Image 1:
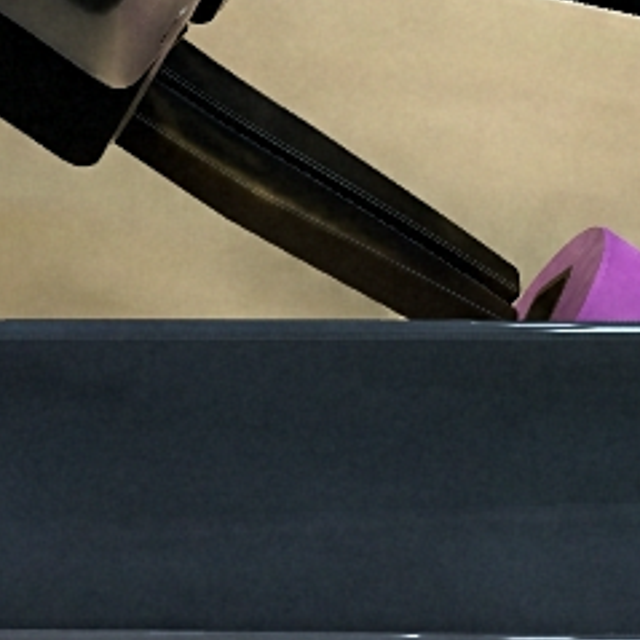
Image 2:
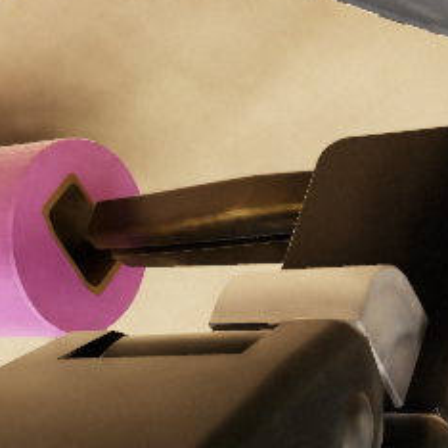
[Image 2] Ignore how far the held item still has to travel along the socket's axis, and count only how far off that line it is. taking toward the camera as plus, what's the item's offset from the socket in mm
-2.3 mm
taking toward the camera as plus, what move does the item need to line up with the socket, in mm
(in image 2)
+2.3 mm
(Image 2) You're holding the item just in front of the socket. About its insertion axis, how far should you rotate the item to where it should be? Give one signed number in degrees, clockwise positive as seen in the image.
+19°
